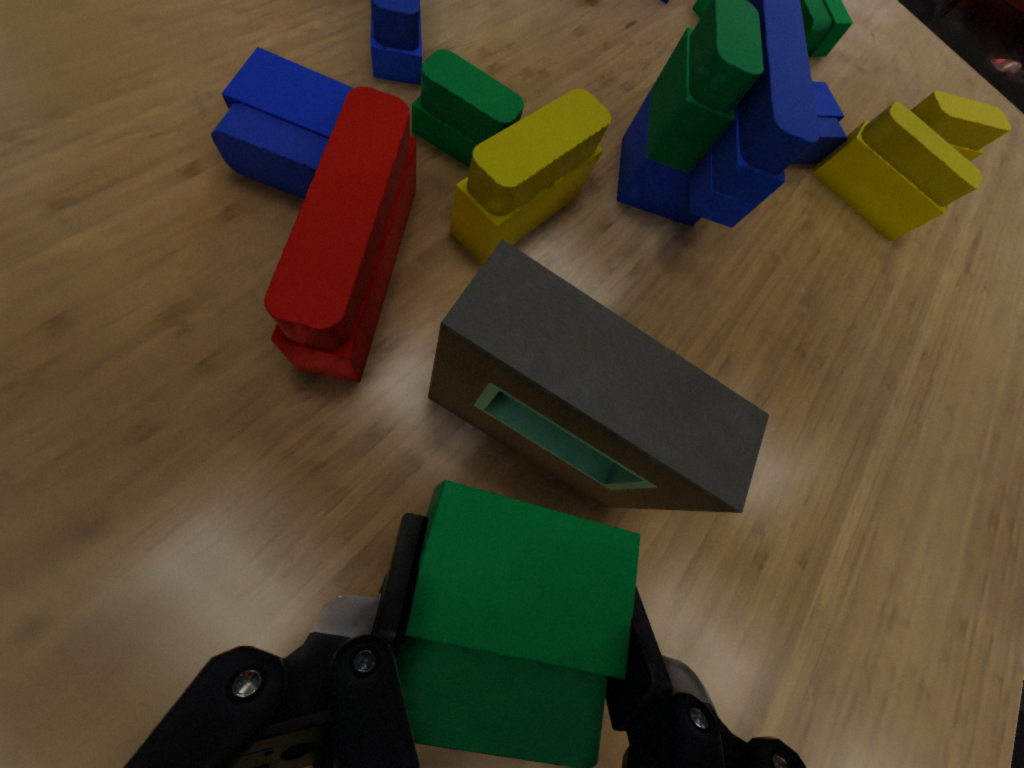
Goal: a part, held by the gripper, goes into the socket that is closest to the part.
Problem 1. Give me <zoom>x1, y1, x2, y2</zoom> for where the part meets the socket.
<zoom>310, 188, 890, 768</zoom>
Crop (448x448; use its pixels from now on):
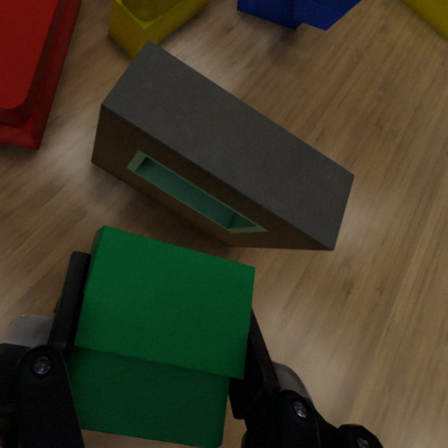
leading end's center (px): [170, 248]
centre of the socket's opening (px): [191, 196]
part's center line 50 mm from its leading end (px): [142, 388]
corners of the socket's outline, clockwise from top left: [146, 156], [257, 226], [226, 228], [134, 171]
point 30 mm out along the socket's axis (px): [164, 248]
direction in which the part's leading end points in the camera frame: [0.23, -0.90, 0.38]
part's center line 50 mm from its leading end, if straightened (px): [108, 373]
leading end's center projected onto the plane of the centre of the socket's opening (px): [201, 187]
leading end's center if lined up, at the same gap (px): [163, 250]
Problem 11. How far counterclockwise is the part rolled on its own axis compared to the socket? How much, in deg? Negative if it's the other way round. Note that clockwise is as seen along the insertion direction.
-1
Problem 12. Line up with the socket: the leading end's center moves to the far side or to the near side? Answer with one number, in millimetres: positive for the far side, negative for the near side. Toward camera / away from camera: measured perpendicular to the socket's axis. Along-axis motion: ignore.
20.5
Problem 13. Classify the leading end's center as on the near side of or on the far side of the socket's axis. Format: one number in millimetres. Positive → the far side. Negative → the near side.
-20.5
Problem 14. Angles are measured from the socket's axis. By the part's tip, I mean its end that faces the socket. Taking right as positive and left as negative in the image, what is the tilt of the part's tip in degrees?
-15°
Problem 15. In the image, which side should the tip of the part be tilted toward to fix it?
Right
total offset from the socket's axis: 20.6 mm
